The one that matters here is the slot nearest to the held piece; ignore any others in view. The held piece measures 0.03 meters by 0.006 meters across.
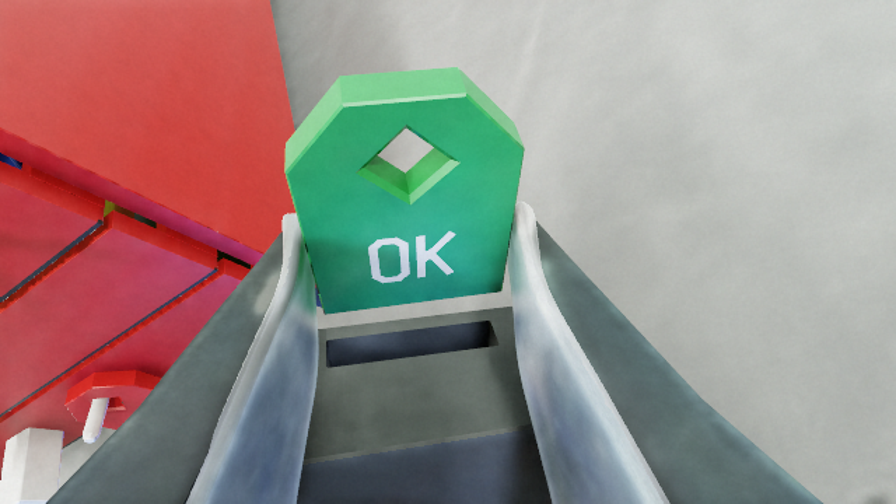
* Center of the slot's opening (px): x=412, y=342
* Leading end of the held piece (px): x=412, y=289
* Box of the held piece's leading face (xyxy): [323, 265, 502, 315]
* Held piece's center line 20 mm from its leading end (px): x=408, y=206
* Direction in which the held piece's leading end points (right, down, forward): [-0.02, 0.64, 0.77]
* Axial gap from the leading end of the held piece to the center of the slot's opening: 12.2 mm
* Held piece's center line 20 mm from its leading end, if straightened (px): x=409, y=184
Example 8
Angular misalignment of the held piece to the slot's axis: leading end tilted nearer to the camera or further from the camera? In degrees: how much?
Further, 16°
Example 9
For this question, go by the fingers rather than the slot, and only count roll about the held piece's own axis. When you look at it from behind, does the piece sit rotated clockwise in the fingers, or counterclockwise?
counterclockwise
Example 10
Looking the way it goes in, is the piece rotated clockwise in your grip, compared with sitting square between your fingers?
No
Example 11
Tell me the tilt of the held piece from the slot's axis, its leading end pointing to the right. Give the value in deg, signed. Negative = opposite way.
1
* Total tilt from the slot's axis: 16°
